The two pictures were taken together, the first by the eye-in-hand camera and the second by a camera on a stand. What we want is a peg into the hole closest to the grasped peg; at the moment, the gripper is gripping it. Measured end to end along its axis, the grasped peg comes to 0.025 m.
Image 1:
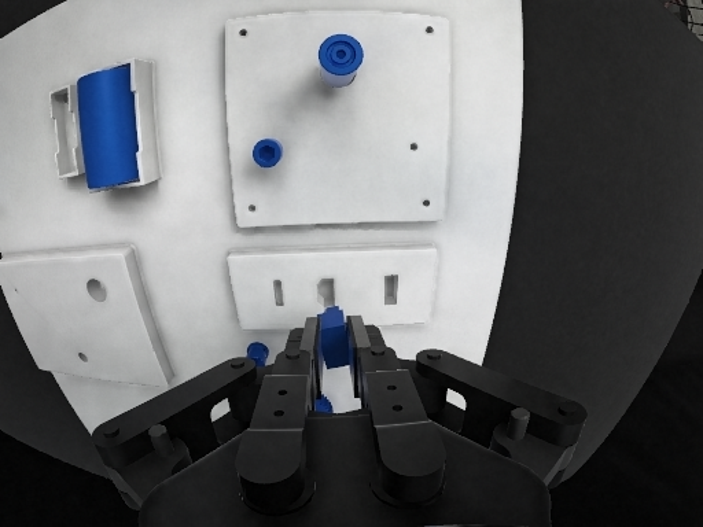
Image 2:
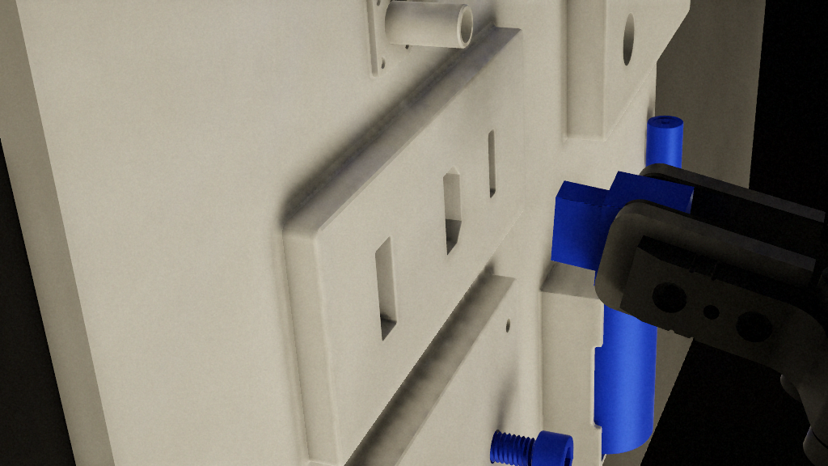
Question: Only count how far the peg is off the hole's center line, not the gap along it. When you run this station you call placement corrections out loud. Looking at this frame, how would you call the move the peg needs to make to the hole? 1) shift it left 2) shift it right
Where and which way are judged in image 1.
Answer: 1
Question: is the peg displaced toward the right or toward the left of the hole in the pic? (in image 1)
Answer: toward the right
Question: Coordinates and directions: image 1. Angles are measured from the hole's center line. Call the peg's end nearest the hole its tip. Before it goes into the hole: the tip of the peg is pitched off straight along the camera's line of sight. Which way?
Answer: Away from the lens
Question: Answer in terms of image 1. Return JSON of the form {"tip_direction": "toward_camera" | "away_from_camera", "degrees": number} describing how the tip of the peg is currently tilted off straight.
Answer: {"tip_direction": "away_from_camera", "degrees": 6.8}
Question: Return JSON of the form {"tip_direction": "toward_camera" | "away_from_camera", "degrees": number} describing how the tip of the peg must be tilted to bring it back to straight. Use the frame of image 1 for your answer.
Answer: {"tip_direction": "toward_camera", "degrees": 6.8}
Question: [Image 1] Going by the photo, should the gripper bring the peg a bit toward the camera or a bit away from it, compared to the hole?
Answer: A bit toward the camera, 2.4 mm.
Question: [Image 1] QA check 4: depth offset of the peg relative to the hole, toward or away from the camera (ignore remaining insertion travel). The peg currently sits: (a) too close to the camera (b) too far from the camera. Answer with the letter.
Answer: b
